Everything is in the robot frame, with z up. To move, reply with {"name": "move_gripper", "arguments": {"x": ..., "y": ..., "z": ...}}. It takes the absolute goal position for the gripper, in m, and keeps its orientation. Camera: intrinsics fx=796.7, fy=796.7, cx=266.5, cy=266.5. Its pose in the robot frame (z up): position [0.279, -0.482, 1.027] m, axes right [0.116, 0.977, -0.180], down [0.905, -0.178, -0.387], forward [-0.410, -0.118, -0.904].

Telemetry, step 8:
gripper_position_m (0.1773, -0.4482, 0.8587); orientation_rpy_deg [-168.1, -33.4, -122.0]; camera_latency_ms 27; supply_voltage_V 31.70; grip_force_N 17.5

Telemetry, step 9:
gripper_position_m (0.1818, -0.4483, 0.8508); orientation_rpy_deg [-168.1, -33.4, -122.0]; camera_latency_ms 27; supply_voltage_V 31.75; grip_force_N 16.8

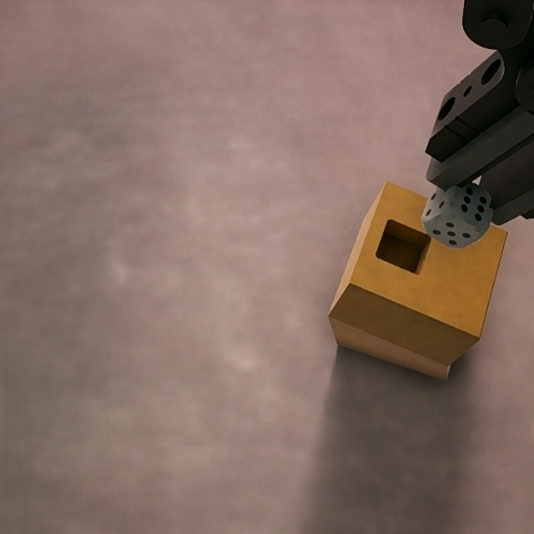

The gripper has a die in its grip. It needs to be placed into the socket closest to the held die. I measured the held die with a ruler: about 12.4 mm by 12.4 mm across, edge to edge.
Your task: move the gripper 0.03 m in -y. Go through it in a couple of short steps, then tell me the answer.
Now at (0.1818, -0.4483, 0.8508)
Move by (0.0000, -0.0300, 0.0000)
x: 0.1818 + 0.0000 = 0.1818
y: -0.4483 - 0.0300 = -0.4783
z: 0.8508 + 0.0000 = 0.8508
Answer: {"name": "move_gripper", "arguments": {"x": 0.1818, "y": -0.4783, "z": 0.8508}}

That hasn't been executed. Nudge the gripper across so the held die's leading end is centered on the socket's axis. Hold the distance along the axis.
{"name": "move_gripper", "arguments": {"x": 0.1760, "y": -0.4487, "z": 0.8509}}
